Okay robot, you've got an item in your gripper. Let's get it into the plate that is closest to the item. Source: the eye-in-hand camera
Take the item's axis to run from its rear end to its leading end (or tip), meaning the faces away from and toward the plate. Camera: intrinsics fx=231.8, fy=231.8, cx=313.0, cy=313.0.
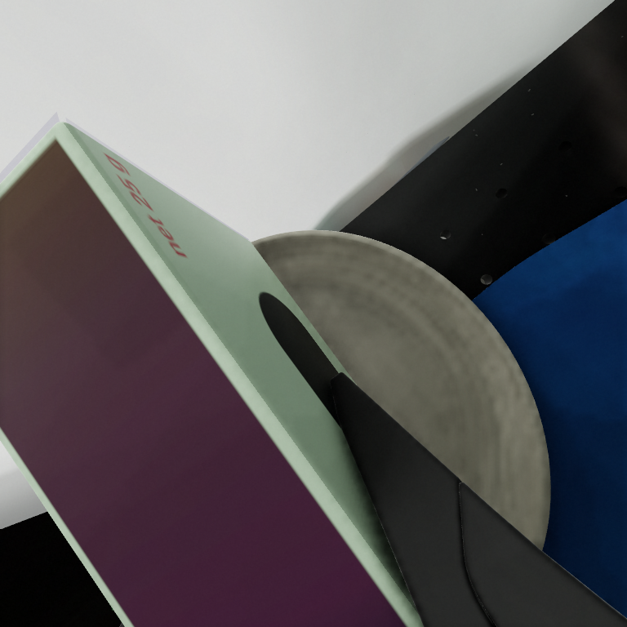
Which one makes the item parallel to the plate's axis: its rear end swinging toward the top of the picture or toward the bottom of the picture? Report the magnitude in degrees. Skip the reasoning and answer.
5° up

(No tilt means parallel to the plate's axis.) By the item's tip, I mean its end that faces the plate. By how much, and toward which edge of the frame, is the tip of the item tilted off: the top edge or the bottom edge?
5° toward the top edge

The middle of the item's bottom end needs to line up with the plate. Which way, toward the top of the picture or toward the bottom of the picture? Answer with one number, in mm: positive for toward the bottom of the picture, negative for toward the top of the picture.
27.9

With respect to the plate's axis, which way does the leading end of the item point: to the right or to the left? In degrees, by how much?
12° left

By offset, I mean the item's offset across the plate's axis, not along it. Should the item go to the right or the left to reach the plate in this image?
The left

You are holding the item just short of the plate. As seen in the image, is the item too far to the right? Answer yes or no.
Yes
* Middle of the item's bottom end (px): [300, 386]
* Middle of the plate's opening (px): [287, 432]
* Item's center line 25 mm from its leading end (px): [285, 417]
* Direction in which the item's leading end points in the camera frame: [0.12, -0.05, 0.99]
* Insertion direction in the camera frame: [0.32, 0.04, 0.95]
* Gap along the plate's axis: 17.5 mm
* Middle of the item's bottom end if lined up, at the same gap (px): [269, 451]
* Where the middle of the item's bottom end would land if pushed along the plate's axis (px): [314, 376]
